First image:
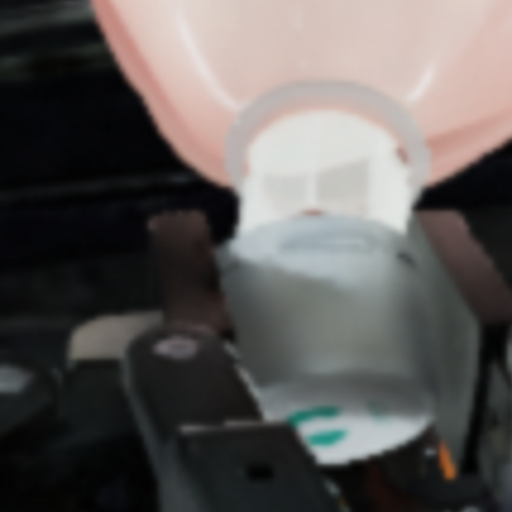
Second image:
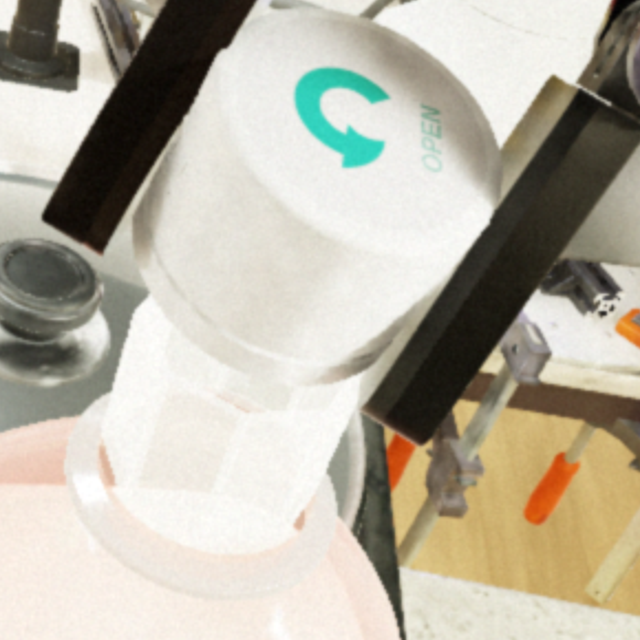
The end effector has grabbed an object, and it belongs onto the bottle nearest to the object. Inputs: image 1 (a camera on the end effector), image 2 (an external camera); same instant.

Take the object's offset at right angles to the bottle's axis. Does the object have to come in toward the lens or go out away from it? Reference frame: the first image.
out
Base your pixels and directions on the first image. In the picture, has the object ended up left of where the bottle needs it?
Yes
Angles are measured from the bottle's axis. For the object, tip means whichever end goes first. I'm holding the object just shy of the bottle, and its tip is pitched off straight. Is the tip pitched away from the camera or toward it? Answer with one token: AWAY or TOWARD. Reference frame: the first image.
TOWARD
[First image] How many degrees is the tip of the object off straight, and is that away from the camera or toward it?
11°, toward the camera
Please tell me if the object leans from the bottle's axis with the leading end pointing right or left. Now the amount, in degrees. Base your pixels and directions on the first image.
10° left
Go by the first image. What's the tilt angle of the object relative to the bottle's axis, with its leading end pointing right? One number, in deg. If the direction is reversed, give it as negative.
-10
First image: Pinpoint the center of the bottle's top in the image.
x=319, y=266
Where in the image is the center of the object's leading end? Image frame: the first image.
x=309, y=274
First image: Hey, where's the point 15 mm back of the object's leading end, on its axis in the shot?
x=321, y=369
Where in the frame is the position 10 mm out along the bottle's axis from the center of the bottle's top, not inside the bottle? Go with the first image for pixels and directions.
x=316, y=318
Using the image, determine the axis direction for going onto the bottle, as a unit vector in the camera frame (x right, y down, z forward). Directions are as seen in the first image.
[0.19, -0.65, 0.74]
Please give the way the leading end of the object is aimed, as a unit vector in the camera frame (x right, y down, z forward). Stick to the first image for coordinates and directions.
[0.00, -0.78, 0.62]
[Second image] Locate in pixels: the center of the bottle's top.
x=252, y=337
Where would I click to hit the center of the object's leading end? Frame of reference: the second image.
x=268, y=259
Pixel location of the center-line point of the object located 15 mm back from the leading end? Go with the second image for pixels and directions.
x=327, y=172
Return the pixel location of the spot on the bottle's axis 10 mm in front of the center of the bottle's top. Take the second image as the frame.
x=278, y=266
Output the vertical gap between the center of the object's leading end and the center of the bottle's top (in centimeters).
0.65
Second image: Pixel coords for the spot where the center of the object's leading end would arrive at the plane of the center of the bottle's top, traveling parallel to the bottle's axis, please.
x=252, y=304
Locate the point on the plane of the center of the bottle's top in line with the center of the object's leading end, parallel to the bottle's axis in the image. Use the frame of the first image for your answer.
x=312, y=240
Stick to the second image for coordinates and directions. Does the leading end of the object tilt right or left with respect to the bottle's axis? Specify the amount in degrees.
10° left
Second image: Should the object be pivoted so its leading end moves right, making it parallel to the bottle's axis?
Yes
